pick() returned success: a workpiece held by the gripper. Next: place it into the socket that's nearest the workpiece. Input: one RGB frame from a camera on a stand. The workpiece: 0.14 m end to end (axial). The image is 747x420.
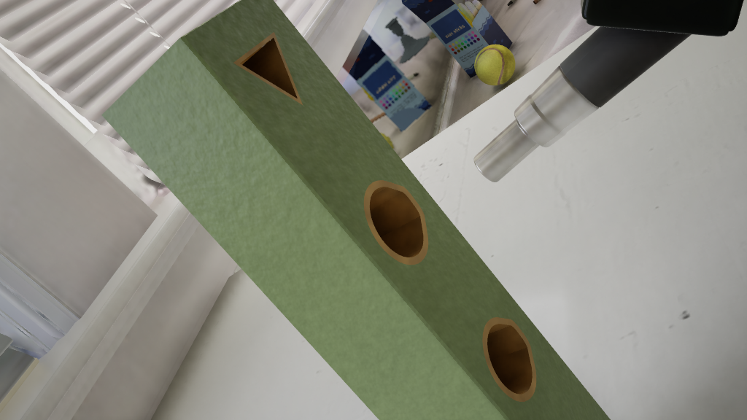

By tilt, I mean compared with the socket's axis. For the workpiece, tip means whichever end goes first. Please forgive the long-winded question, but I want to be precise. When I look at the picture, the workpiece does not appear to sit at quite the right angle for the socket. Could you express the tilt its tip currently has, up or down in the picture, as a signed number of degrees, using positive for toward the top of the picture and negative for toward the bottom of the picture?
-12°

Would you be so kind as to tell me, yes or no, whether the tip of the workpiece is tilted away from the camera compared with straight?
No

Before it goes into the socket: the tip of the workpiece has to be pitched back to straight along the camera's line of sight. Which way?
Away from the lens

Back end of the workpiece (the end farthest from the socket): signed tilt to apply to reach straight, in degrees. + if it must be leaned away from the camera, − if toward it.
-8°

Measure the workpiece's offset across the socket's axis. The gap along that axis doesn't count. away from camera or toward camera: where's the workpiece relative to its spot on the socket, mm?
toward camera, 2.1 mm
